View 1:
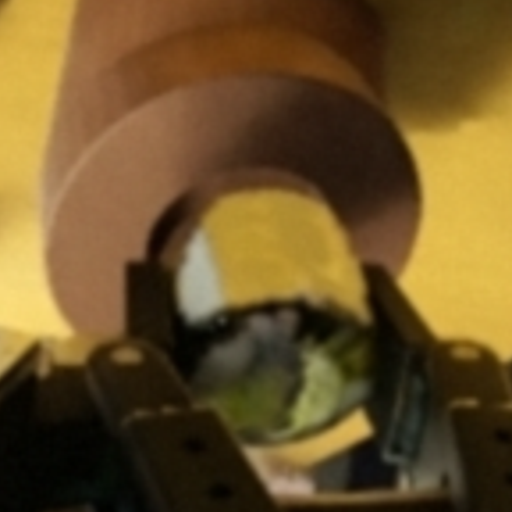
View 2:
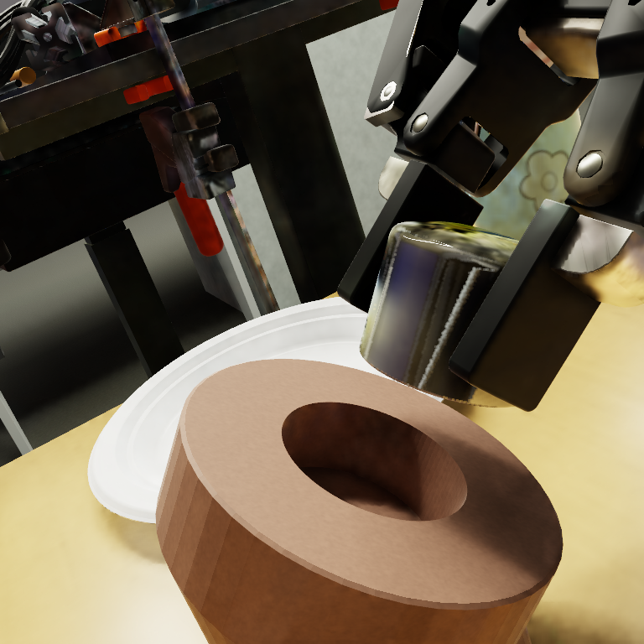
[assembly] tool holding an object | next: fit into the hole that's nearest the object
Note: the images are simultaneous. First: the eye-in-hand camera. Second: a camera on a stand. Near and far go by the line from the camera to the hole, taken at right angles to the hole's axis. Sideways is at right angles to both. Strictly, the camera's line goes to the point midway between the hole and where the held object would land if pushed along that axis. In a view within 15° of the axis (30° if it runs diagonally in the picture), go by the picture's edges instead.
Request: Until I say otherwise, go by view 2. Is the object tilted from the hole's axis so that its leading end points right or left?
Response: Right
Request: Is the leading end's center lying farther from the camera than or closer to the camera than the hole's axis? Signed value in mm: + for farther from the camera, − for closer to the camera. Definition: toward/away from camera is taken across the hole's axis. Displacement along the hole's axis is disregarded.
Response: 10.1
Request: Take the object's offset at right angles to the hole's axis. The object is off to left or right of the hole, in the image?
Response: Right
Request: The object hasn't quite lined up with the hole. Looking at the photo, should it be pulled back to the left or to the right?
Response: It should be pulled back to the left.
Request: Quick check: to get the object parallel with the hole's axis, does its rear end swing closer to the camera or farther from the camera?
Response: Closer
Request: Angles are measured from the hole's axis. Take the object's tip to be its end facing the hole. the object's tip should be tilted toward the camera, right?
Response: no
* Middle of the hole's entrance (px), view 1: [240, 249]
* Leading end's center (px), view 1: [257, 269]
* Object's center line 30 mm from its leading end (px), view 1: [273, 384]
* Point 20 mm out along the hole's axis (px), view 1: [262, 310]
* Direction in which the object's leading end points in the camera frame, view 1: [0.03, -0.61, 0.80]
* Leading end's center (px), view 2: [441, 371]
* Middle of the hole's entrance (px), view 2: [375, 455]
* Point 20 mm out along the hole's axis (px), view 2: [405, 379]
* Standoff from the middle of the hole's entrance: 20.8 mm
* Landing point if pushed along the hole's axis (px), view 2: [410, 447]
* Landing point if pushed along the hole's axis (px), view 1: [234, 207]
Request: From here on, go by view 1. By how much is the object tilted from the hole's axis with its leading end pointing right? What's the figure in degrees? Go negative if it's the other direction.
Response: 8
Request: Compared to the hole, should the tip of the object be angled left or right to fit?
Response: Left.
